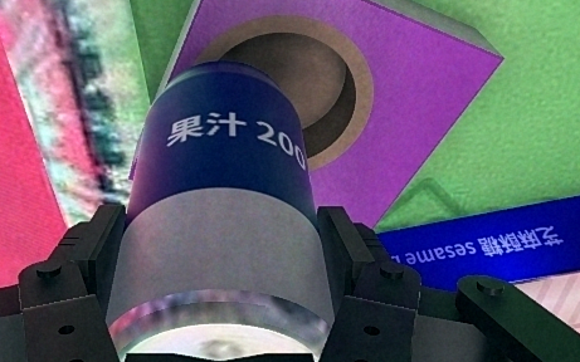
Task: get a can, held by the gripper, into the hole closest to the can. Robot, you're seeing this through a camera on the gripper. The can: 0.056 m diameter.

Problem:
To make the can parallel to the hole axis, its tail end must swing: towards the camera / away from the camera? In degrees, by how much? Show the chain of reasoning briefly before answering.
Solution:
If it were straight, the can would be seen about 33° from end-on
It's seen about 37° from end-on
Its tail end leans 37 - 33 = 4° away from the camera, so its leading end points towards the camera
=> Towards, 4 degrees
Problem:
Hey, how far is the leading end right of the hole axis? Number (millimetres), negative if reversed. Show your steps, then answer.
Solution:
Leading end at (222, 117), hole at (278, 103)
Gap along the axis ≈ 5.8 mm
Pushed straight in, it lands at (223, 108)
Its miss has a component of 55.6 px left
Scale that way ≈ 2.62 px/mm
Offset = 55.6 / 2.62 = 21.2 mm
=> -21.2
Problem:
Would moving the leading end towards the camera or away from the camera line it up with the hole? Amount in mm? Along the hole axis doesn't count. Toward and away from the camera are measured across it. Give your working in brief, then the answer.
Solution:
Leading end at (222, 117), hole at (278, 103)
Gap along the axis ≈ 5.8 mm
Pushed straight in, it lands at (223, 108)
Its miss has a component of 1.0 px away from the camera
Scale that way ≈ 2.23 px/mm
Offset = 1.0 / 2.23 = 0.4 mm
=> Towards, 0.4 mm
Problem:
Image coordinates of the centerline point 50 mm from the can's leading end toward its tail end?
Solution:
(221, 217)
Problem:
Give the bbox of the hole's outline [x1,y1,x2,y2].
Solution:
[201, 32, 356, 164]
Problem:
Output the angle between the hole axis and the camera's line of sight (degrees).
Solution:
32 degrees
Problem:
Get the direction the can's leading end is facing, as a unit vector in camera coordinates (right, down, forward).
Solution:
[-0.01, -0.61, 0.79]
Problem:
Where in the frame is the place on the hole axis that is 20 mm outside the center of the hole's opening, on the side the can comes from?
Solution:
(283, 133)
